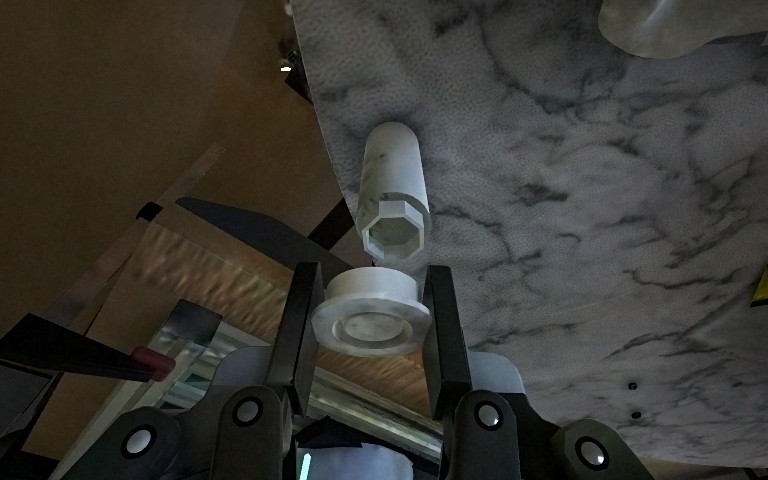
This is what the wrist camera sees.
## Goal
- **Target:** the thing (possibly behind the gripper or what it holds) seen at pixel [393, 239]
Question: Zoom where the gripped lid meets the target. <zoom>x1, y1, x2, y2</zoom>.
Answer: <zoom>270, 190, 450, 370</zoom>
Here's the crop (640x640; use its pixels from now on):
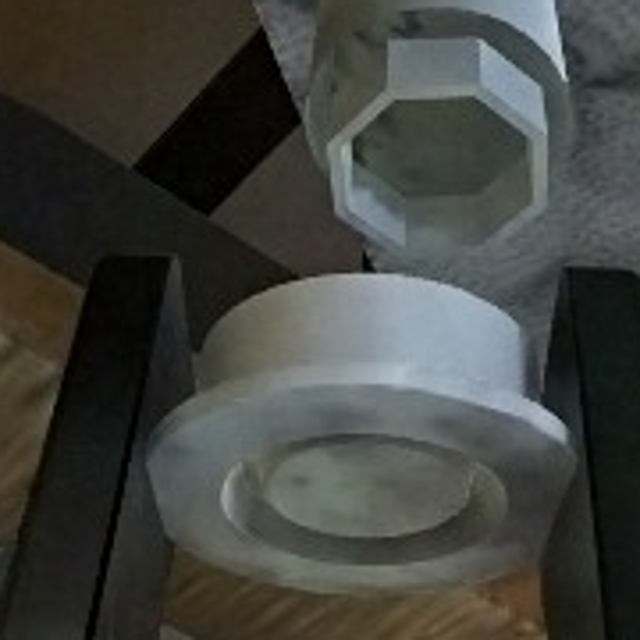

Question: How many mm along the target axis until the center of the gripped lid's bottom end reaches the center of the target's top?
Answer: 25.6 mm

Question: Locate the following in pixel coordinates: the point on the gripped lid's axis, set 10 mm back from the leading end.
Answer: (366, 480)

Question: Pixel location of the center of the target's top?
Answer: (438, 175)

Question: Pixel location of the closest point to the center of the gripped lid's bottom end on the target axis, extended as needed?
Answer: (441, 363)

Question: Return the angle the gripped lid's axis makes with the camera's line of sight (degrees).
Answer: 58°

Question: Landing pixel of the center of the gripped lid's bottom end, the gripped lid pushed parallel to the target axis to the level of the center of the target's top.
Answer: (378, 183)

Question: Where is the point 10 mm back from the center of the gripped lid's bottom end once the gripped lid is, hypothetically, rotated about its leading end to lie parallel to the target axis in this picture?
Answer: (365, 466)

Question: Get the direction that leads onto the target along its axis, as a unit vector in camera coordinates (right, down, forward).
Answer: [0.01, -0.61, 0.79]

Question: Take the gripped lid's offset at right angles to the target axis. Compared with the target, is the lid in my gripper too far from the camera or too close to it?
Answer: It's too far from the camera.

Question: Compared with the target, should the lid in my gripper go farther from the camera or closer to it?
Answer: It should go closer to the camera.

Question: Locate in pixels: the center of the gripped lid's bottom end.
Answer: (369, 371)

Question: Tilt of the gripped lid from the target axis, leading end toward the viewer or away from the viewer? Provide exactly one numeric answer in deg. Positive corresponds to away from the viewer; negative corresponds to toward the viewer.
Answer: -11

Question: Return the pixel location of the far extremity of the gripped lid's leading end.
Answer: (371, 454)

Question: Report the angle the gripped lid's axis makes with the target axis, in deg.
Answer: 11°

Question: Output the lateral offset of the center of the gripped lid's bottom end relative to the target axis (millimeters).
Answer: 6.1 mm
